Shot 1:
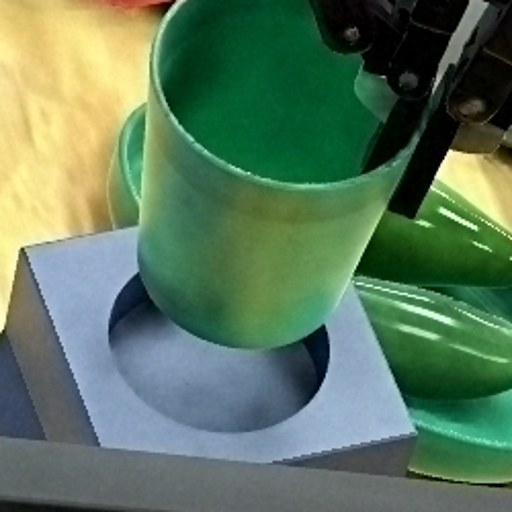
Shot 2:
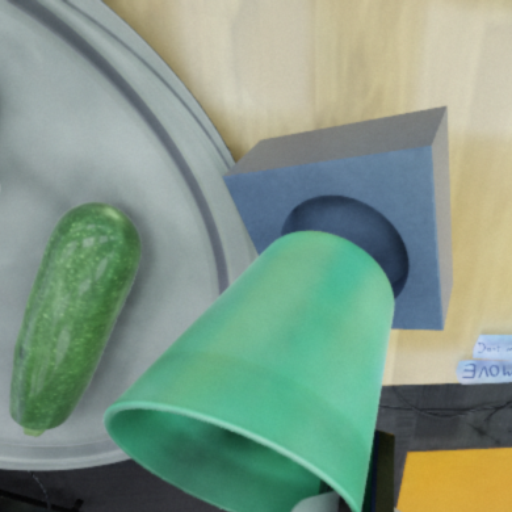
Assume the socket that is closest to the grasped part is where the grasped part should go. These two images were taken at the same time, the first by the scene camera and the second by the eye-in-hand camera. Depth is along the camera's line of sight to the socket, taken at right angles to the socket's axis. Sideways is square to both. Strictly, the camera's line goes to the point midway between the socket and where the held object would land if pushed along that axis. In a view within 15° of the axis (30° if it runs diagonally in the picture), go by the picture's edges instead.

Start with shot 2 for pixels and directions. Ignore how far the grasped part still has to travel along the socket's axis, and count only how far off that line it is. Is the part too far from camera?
No

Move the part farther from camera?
Yes
